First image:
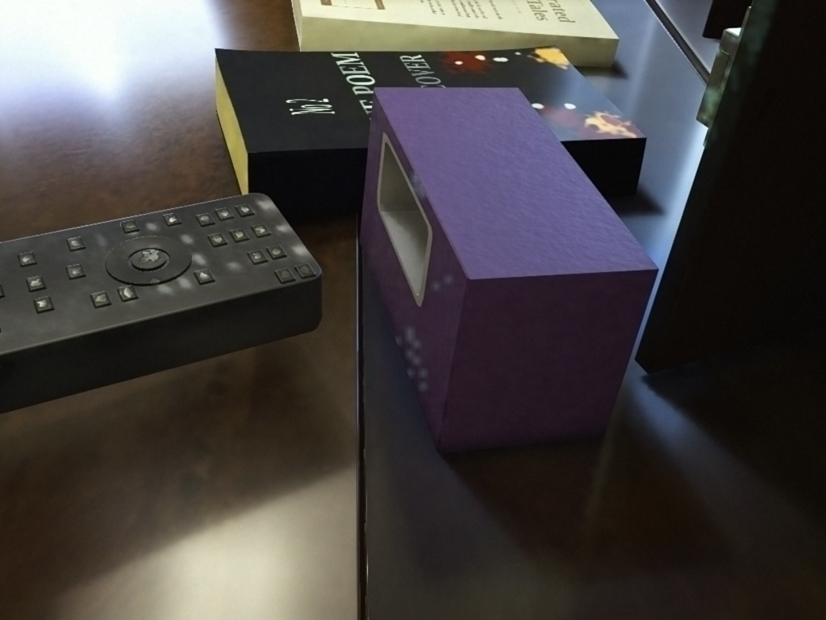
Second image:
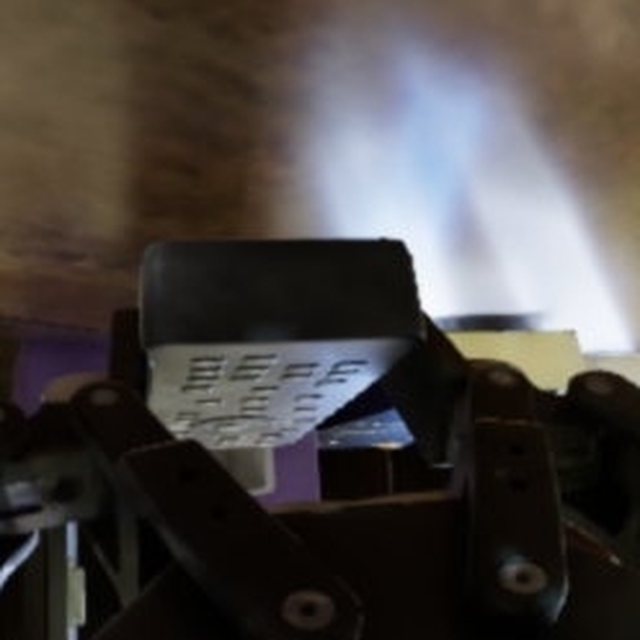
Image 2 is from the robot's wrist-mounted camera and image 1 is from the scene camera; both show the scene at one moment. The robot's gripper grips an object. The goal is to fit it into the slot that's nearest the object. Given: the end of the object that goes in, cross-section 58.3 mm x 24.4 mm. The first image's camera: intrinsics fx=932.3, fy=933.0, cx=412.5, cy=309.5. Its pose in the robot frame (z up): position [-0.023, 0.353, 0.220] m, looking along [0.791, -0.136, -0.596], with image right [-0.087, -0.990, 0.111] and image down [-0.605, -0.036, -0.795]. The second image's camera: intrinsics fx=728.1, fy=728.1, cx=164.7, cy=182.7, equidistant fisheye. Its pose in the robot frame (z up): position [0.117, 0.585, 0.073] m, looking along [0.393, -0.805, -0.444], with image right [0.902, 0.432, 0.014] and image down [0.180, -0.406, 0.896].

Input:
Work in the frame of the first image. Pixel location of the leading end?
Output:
(295, 256)
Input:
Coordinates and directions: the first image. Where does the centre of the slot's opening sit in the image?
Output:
(401, 216)
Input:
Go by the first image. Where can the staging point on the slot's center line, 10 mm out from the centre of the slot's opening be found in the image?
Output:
(374, 217)
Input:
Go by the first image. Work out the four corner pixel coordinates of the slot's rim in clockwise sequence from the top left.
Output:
(385, 137), (429, 228), (418, 301), (378, 205)
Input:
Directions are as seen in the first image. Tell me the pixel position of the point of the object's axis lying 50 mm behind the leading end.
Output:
(152, 289)
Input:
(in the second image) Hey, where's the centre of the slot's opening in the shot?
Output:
(194, 457)
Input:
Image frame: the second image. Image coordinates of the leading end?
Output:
(211, 419)
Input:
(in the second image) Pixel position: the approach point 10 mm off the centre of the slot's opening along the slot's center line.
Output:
(202, 455)
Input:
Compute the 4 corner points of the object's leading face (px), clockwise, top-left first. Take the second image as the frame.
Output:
(137, 391), (281, 388), (285, 445), (138, 450)
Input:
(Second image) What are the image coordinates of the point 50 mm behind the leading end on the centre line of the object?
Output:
(230, 388)
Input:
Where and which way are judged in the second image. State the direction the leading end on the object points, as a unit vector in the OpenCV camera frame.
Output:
[-0.06, 0.49, 0.87]
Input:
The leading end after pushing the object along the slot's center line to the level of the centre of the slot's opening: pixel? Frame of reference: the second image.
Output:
(179, 431)
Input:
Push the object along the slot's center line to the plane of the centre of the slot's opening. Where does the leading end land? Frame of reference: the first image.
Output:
(402, 251)
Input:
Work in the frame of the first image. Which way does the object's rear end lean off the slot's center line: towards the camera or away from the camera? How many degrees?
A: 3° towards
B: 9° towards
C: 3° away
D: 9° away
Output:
B
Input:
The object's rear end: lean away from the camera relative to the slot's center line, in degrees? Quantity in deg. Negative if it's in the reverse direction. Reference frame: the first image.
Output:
-9
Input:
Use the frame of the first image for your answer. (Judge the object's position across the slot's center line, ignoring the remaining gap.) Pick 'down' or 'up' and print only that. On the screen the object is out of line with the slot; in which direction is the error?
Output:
down
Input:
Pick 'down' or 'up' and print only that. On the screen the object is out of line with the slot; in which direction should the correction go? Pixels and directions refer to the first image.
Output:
up
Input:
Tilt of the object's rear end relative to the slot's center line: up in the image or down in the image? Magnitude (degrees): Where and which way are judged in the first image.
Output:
down, 10°
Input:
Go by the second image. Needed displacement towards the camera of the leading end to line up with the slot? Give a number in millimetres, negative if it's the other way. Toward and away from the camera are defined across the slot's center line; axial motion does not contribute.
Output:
-2.7
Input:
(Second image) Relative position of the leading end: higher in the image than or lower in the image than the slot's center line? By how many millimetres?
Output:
higher, 12.4 mm
